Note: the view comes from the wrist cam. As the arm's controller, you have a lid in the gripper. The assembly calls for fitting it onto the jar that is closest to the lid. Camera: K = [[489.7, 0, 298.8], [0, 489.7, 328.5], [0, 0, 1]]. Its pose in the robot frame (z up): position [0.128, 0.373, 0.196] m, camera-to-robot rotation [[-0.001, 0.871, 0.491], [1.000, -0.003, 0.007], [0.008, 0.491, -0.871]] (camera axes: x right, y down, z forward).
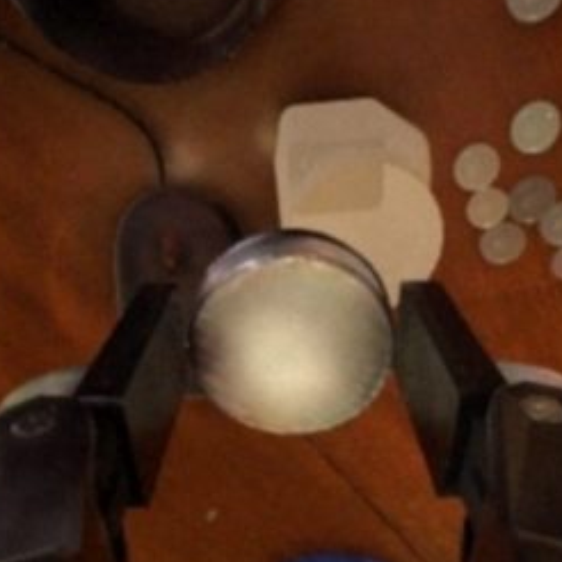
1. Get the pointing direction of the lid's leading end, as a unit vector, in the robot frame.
[0.01, 0.00, -1.00]
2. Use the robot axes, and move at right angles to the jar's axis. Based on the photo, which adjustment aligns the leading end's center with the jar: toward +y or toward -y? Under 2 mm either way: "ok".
+y
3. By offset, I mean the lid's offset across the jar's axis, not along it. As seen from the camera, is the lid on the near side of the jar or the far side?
far
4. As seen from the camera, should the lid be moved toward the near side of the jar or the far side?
near
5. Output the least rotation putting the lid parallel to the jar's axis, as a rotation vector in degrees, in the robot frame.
[0, 1, 0]
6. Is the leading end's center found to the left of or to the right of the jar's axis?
Left
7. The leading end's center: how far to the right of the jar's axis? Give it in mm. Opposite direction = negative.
-19.5
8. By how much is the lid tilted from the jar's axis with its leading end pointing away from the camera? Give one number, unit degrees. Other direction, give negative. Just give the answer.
1
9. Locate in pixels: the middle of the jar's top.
[365, 244]
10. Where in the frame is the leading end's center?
[291, 325]
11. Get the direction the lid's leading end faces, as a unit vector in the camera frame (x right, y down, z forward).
[-0.01, -0.48, 0.88]
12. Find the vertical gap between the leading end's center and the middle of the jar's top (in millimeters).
18.6 mm
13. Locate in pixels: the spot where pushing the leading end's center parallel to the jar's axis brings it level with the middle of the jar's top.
[292, 289]
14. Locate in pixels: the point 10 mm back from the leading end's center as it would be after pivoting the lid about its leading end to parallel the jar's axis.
[291, 349]
